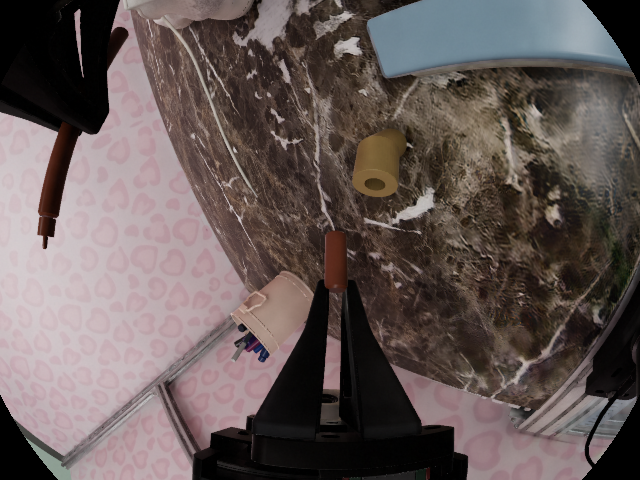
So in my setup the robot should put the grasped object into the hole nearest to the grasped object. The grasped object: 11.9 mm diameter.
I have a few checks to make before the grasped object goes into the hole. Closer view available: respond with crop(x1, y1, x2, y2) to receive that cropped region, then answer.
crop(280, 120, 440, 280)
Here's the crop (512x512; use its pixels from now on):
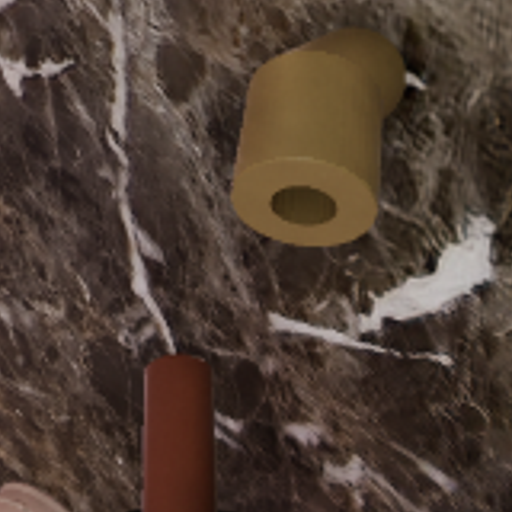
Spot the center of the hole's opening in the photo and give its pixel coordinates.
(303, 206)
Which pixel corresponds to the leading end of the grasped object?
(178, 366)
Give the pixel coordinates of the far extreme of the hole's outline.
(299, 225)
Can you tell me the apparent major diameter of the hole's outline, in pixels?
68
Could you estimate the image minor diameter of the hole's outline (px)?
39
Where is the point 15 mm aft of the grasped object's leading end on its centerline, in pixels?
(179, 446)
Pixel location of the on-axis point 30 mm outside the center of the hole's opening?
(285, 349)
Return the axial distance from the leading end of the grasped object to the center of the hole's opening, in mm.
35.2
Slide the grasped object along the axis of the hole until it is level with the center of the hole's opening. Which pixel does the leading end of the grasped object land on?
(211, 202)
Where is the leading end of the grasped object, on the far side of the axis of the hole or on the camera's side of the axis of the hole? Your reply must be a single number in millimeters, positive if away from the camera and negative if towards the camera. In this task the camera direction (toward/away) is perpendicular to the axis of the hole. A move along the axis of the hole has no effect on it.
3.6
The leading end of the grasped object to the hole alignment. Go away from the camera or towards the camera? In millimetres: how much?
3.6 mm towards
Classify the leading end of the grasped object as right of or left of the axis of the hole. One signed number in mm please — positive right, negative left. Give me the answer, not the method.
-17.6
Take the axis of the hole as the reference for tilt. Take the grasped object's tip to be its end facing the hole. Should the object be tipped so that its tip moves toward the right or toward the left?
Its tip should move toward the right.
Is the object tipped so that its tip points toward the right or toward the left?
Its tip points toward the left.
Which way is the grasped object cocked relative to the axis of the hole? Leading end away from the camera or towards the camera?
away
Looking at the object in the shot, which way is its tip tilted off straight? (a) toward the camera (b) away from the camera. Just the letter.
b
